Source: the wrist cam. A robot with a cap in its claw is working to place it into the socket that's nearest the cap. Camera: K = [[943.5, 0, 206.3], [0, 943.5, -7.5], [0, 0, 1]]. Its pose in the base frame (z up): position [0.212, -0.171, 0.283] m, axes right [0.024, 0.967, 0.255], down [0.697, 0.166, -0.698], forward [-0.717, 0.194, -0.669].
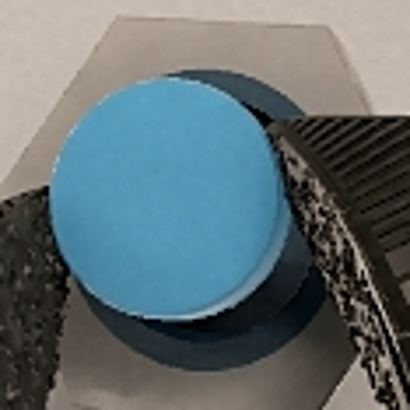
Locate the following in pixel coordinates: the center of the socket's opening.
(199, 215)
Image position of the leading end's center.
(180, 202)
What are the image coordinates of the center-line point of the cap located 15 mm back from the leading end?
(163, 193)
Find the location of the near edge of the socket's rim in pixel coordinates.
(319, 214)
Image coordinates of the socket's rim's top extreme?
(199, 94)
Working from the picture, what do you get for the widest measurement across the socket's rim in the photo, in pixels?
247 px
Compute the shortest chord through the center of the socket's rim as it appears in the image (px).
230 px
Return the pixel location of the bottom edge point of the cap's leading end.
(178, 320)
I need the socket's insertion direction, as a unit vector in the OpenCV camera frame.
[0.27, 0.21, 0.94]
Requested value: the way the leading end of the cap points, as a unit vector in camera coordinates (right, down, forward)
[0.12, 0.29, 0.95]
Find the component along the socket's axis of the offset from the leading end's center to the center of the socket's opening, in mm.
9.9 mm
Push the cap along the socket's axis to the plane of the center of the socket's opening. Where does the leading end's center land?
(198, 203)
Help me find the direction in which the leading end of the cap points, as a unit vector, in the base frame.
[-0.47, 0.35, -0.81]
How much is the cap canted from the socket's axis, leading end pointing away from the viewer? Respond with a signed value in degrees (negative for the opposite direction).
8
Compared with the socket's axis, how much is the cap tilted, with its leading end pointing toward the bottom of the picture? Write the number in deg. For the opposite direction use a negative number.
4
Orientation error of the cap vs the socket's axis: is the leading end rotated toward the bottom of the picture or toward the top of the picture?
down
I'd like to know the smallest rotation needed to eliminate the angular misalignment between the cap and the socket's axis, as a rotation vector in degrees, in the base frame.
[8, 5, -2]
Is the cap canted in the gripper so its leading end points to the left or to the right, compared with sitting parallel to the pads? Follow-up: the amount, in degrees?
0°
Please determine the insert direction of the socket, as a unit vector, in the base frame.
[-0.52, 0.48, -0.71]
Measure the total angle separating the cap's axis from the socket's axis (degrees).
9°
